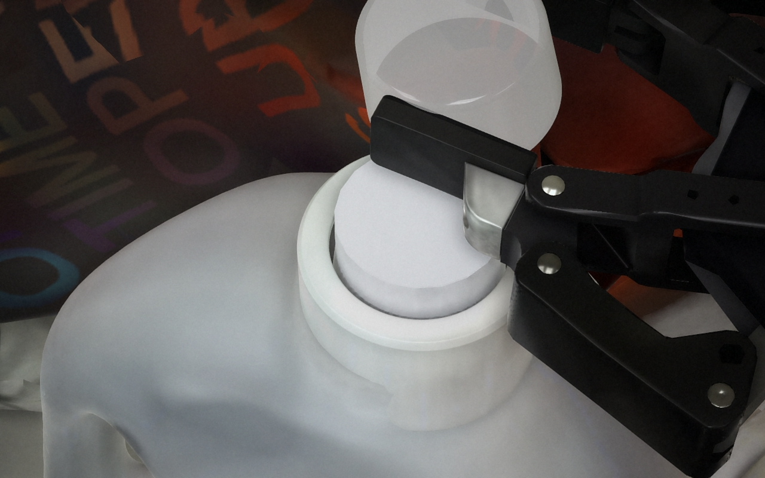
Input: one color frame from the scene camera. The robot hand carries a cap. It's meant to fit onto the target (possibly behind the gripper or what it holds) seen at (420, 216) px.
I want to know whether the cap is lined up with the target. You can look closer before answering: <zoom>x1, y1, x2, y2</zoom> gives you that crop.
<zoom>210, 0, 660, 450</zoom>
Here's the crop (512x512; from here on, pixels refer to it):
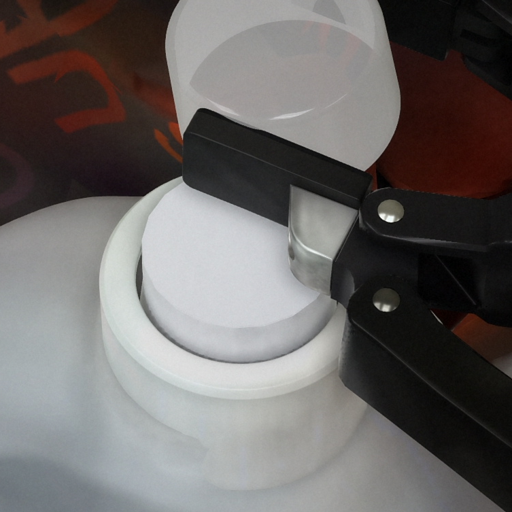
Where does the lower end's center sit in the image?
[288, 106]
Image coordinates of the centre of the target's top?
[239, 246]
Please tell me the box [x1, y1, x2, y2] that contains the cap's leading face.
[178, 15, 400, 200]
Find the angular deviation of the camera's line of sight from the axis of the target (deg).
35
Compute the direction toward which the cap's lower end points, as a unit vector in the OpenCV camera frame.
[0.13, 0.53, 0.84]
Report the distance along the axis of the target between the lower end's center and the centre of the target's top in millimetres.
16 mm
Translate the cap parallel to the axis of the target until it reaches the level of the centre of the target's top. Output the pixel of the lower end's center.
[287, 152]
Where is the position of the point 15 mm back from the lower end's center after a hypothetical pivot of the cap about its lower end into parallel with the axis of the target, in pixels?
[290, 61]
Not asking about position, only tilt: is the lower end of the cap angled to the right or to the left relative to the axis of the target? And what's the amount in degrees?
7° right
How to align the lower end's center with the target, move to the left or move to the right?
left
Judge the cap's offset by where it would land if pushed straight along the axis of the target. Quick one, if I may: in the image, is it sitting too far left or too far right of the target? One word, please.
right
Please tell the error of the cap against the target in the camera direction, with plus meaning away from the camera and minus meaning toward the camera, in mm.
+24 mm
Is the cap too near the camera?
No
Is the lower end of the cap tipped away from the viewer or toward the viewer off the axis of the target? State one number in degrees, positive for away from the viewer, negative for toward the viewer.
2
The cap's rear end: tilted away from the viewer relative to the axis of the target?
no
